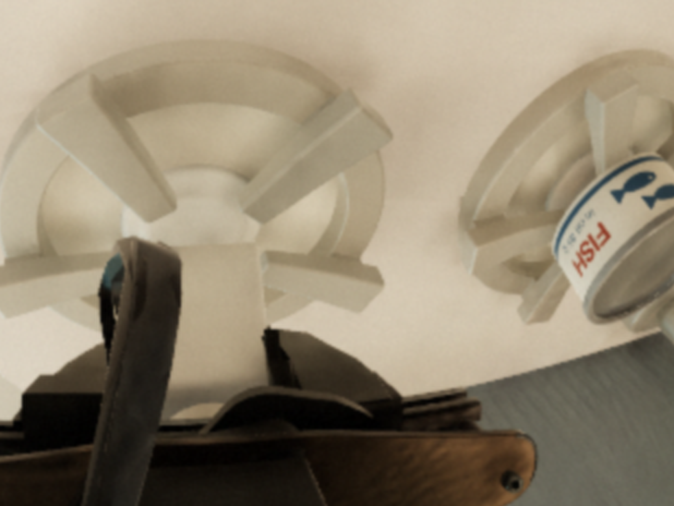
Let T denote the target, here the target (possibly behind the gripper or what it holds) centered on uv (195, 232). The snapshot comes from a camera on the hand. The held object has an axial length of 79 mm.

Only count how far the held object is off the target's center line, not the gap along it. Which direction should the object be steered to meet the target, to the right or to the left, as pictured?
It should be steered to the right.

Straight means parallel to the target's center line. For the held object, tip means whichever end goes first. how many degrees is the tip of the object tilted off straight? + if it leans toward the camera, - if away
-22°

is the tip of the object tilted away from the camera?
yes

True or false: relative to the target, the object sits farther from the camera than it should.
True

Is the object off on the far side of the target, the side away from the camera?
Yes

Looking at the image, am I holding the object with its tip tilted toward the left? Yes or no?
No

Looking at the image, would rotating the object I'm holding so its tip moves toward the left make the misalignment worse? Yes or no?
No

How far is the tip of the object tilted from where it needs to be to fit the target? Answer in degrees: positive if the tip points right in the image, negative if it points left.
+2°
